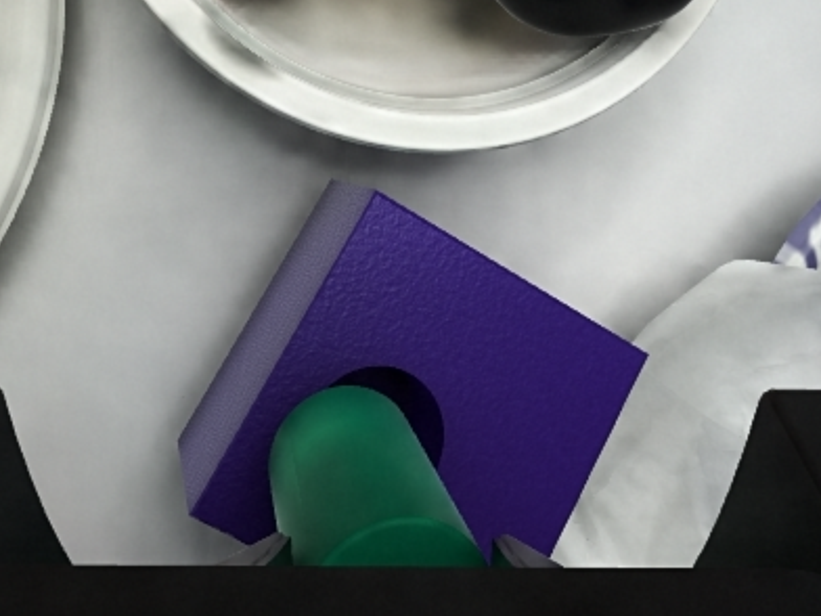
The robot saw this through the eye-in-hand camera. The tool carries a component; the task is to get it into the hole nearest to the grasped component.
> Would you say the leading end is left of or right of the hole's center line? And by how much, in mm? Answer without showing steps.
Left, 6.7 mm
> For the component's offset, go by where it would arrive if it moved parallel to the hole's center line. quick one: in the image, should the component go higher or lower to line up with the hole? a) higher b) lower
a
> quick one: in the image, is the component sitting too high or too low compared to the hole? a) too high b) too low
b
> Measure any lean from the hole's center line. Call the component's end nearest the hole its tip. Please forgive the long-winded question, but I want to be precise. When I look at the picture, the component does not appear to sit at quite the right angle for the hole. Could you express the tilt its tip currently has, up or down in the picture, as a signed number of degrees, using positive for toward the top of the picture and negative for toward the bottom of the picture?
+4°
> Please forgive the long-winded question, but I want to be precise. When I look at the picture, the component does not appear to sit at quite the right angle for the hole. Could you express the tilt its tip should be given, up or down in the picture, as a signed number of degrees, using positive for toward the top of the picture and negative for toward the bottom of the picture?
-4°
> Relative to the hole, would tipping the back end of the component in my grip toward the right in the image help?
Yes
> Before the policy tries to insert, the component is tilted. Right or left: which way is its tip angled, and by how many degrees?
Right, 4 degrees
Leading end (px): (342, 458)
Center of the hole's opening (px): (373, 441)
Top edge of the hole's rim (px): (373, 365)
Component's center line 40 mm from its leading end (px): (377, 558)
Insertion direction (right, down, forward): [-0.28, 0.08, 0.96]
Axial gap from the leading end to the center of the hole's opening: 1.5 mm
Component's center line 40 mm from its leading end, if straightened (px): (393, 538)
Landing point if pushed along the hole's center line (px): (340, 455)
